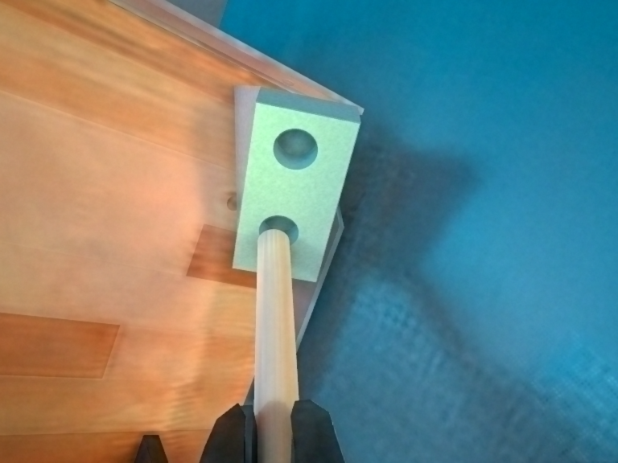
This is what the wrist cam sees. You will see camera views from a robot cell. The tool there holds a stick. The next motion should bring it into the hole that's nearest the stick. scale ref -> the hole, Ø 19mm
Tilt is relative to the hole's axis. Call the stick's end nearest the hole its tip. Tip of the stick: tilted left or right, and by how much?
Left by 5°

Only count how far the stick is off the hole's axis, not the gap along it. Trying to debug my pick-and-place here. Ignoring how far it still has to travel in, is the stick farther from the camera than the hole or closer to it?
Farther

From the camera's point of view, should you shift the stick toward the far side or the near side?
The near side

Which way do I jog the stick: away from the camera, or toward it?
toward

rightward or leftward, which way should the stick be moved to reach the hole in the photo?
rightward

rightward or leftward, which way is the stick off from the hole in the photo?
leftward

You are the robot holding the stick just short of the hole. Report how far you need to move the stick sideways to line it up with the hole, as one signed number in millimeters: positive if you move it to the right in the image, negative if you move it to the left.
+1.9 mm

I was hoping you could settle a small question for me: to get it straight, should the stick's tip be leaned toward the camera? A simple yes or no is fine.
No

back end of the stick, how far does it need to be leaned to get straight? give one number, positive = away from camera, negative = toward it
-4°

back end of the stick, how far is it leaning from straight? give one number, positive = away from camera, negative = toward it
+4°
